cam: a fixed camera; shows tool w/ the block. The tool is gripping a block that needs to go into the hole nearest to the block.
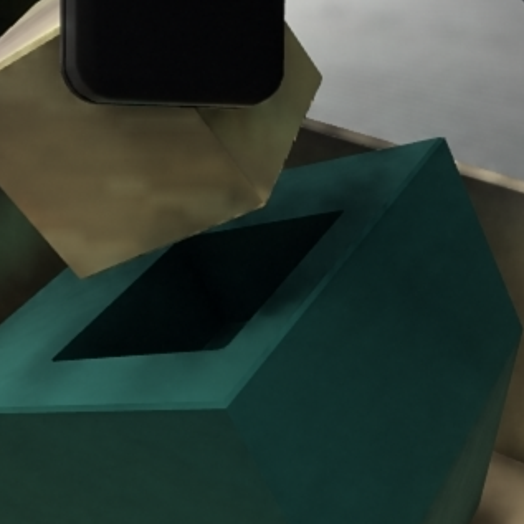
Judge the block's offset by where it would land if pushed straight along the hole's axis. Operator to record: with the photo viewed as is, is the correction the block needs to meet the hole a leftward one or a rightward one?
Leftward
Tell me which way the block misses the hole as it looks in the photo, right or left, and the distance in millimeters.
Right, 7 millimeters
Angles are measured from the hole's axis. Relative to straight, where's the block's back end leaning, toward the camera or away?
It's leaning toward the camera.
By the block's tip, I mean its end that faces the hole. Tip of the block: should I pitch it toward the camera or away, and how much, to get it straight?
Toward, 3°
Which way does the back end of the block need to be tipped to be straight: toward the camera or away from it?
The back end needs to be tipped away from the camera.
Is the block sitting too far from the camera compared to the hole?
No
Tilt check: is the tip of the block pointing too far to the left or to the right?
right
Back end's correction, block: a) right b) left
a
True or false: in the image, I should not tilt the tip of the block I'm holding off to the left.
False
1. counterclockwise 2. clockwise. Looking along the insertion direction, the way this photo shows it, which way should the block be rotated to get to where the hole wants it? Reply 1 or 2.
2
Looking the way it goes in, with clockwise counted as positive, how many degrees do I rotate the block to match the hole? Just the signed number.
+11
